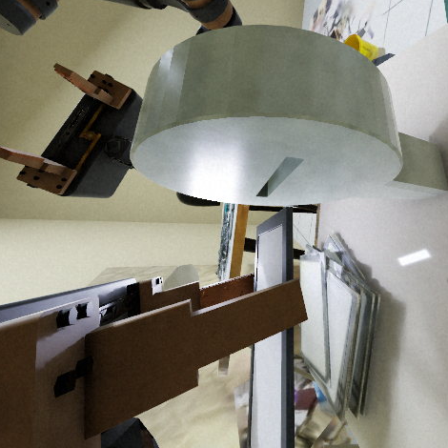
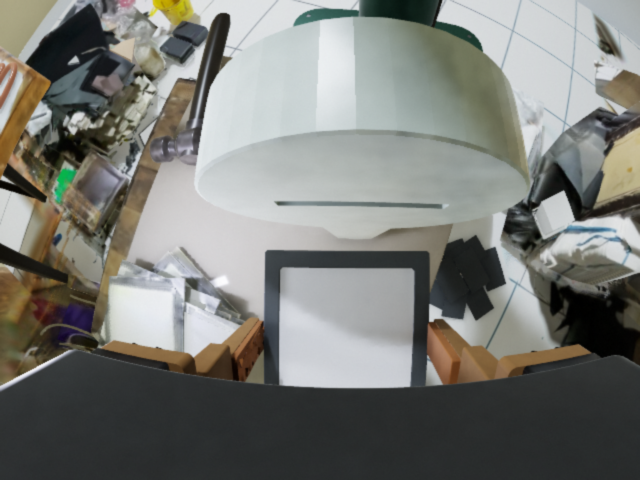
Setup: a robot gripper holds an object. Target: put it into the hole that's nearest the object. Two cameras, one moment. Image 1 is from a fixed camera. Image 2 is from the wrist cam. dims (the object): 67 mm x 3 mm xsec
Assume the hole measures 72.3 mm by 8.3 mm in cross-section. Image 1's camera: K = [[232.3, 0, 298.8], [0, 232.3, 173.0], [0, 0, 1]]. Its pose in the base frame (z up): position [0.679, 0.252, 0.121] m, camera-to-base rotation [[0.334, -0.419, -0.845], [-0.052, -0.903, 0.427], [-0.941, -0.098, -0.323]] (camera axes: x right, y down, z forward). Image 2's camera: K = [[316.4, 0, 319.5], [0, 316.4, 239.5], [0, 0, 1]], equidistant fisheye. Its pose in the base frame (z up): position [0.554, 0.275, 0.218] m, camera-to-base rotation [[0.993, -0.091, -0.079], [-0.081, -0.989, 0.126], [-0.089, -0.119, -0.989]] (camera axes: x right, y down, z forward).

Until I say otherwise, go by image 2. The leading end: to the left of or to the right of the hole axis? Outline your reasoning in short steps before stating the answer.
Leading end at (347, 250), hole at (362, 204)
Gap along the axis ≈ 19.3 mm
Pushed straight in, it lands at (348, 203)
Its miss has a component of 13.9 px to the left
Scale that way ≈ 2.43 px/mm
Offset = 13.9 / 2.43 = 5.7 mm
=> left
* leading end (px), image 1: (270, 218)
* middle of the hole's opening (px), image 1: (274, 182)
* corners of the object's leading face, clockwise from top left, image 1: (256, 226), (286, 206), (292, 206), (261, 226)
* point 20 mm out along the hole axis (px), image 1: (273, 218)
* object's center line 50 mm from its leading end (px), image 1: (268, 323)
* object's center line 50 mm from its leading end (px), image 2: (345, 372)
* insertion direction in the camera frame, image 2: [0.03, -0.99, 0.12]
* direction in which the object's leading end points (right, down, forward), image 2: [0.02, -0.99, 0.12]
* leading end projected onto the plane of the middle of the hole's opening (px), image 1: (271, 184)
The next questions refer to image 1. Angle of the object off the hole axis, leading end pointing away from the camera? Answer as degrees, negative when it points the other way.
1
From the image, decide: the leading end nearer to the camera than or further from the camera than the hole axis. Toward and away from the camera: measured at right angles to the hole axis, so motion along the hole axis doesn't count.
further
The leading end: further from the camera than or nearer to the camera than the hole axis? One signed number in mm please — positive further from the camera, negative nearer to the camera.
5.5
